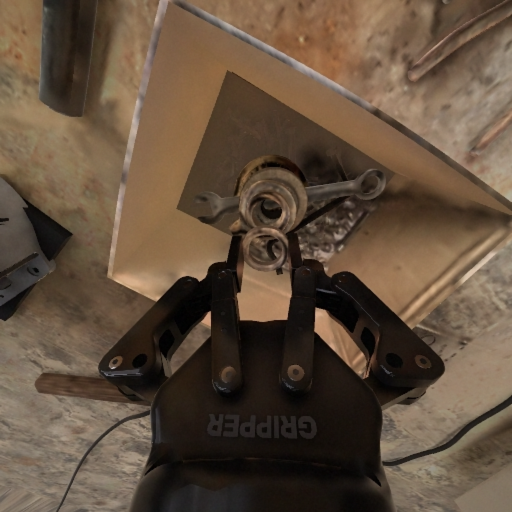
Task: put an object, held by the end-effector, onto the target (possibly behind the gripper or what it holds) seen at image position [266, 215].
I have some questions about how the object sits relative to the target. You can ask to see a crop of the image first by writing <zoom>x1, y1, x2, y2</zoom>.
<zoom>200, 160, 340, 300</zoom>
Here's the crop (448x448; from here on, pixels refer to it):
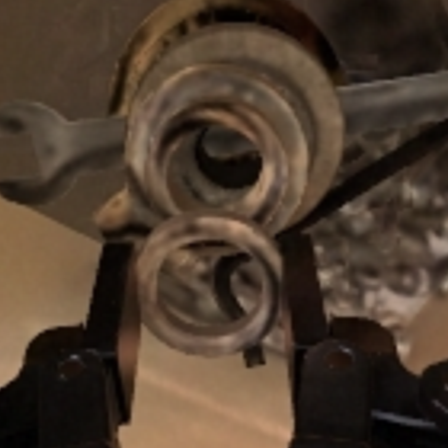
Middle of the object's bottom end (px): [210, 280]
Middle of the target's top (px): [214, 178]
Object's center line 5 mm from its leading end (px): [209, 290]
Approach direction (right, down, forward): [0.04, -0.50, 0.87]
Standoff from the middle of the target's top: 16 mm
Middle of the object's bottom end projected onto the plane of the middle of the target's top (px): [210, 250]

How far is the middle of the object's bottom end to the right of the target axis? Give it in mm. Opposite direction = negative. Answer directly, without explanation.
-1

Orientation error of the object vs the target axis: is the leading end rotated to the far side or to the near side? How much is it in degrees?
1.2° to the far side

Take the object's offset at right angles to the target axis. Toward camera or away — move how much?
19 mm toward the camera.

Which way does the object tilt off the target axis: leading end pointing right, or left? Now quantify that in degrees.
0.4° right
